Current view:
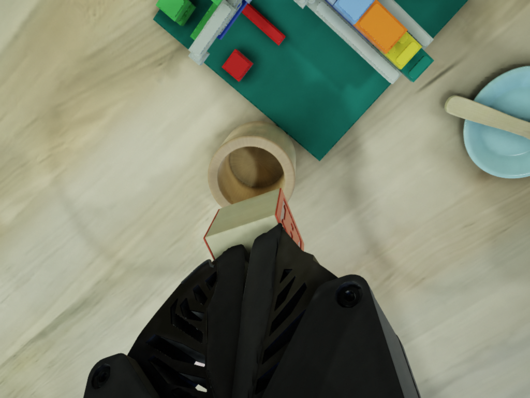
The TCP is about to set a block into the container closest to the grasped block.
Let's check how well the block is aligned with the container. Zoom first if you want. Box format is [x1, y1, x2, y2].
[170, 70, 360, 260]
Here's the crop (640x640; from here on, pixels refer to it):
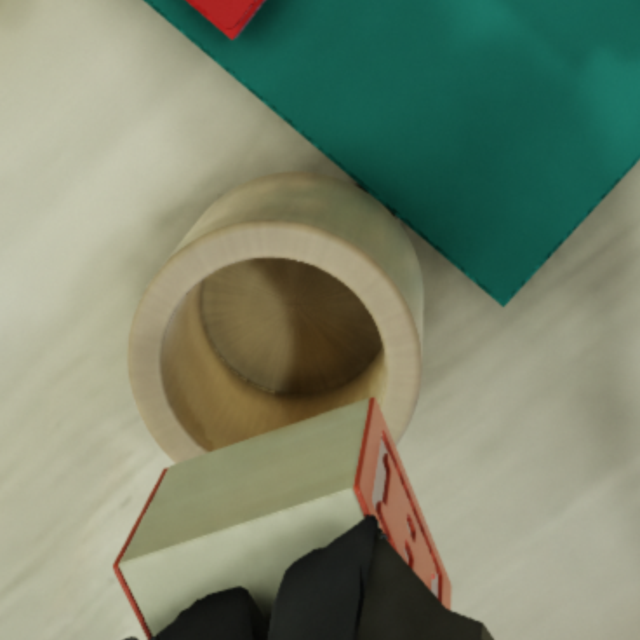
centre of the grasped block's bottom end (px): [308, 526]
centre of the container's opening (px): [272, 369]
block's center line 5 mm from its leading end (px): [304, 543]
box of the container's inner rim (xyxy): [160, 258, 386, 474]
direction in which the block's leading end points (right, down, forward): [0.10, -0.37, 0.92]
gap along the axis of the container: 86.8 mm
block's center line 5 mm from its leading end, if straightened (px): [305, 542]
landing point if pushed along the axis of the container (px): [346, 341]

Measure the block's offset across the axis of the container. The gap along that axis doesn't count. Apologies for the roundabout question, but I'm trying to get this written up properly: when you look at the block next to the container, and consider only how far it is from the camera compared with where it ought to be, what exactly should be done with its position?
Move it farther from the camera

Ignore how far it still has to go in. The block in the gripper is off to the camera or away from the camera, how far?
To the camera, 9.5 mm.

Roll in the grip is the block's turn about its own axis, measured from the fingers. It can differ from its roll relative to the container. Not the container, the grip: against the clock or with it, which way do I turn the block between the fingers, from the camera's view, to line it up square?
against

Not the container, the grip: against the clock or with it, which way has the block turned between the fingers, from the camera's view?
with

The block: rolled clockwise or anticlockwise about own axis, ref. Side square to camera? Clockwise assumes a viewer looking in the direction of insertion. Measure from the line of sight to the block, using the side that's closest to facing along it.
anticlockwise

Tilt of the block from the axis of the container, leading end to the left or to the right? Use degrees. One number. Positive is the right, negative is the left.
1

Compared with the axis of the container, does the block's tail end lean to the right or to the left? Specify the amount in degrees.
1° left
